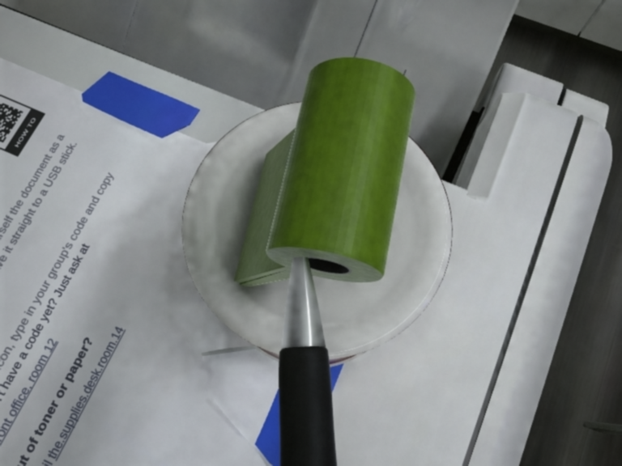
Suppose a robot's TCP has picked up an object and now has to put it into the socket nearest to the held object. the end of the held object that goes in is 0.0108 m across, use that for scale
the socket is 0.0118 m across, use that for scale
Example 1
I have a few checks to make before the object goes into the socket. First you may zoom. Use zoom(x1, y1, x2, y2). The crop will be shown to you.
zoom(170, 190, 420, 440)
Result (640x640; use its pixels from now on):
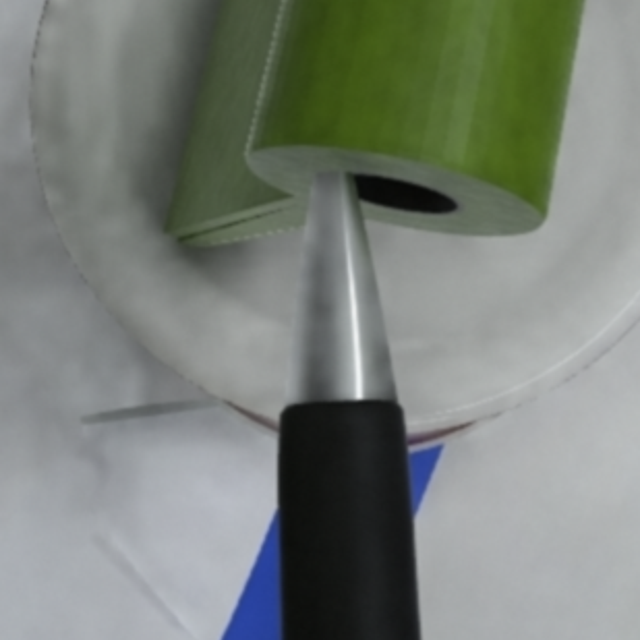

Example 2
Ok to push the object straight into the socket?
No. Swing the object's back end 14° to the left, pivoting on its leading end. Move the object 6 mm to the right and 9 mm away from the viewer. Then slide it straight in.

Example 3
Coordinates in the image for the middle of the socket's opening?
[393, 194]

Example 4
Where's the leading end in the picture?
[333, 175]

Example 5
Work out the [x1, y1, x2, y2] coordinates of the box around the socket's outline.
[330, 174, 457, 213]

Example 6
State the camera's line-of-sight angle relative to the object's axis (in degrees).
77°

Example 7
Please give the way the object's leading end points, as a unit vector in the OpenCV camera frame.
[-0.04, -0.96, 0.27]

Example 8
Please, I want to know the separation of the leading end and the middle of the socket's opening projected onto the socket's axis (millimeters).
2 mm

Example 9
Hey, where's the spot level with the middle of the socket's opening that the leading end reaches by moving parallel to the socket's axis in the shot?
[336, 158]
